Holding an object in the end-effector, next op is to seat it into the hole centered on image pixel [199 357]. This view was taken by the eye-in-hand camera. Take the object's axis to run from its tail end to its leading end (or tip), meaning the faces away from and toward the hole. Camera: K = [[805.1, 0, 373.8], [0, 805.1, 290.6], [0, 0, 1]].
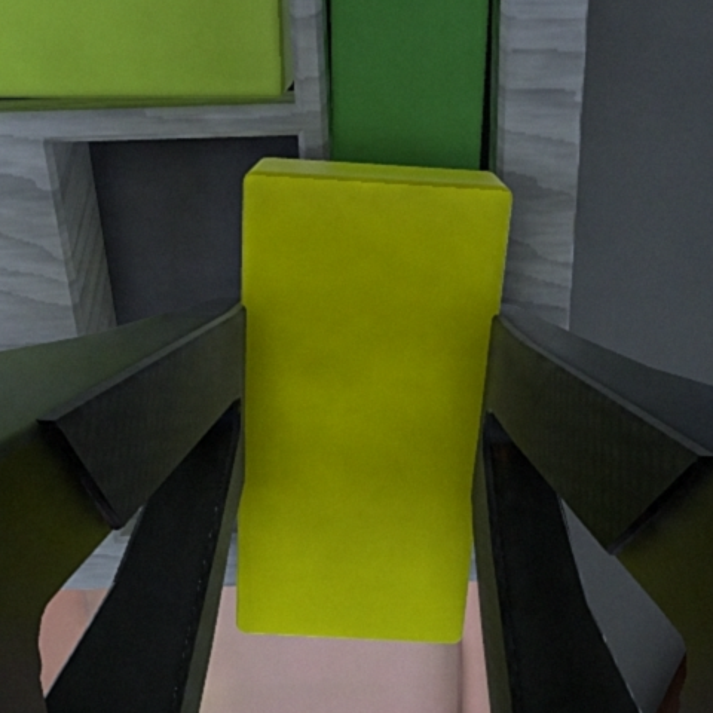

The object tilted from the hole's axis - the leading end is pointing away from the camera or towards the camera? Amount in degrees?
4° away

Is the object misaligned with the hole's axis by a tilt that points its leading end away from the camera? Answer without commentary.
yes

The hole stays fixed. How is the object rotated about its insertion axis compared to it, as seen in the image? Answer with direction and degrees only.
clockwise 5 degrees

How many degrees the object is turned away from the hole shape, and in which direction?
5° clockwise
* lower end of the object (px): (363, 387)
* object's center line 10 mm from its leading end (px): (362, 421)
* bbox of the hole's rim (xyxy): [44, 132, 326, 542]
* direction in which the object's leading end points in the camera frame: [0.00, -0.29, 0.96]
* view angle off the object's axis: 24°
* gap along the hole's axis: 7.8 mm
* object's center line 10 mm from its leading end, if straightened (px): (362, 426)
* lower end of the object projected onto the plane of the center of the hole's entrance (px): (364, 360)
